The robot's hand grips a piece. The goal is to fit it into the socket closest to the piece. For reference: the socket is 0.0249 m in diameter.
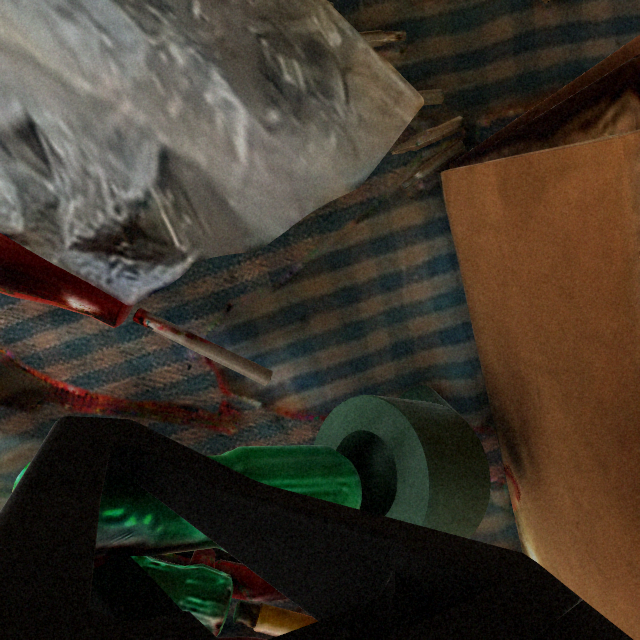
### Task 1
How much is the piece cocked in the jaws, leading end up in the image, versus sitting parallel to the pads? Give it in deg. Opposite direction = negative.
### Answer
2

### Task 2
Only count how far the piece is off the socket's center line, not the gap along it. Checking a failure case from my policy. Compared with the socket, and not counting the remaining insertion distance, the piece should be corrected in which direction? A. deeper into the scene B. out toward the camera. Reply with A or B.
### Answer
B

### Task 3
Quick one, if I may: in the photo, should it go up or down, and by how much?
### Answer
Up, 3 mm

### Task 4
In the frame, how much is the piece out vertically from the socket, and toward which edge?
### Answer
3 mm, toward the bottom edge
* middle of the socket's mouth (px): (362, 475)
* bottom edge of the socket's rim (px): (366, 523)
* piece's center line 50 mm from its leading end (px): (170, 505)
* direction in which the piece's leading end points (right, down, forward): [0.74, 0.18, 0.65]
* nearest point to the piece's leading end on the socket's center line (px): (351, 476)
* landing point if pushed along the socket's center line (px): (351, 488)
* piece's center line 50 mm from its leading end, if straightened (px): (170, 503)
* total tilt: 0°
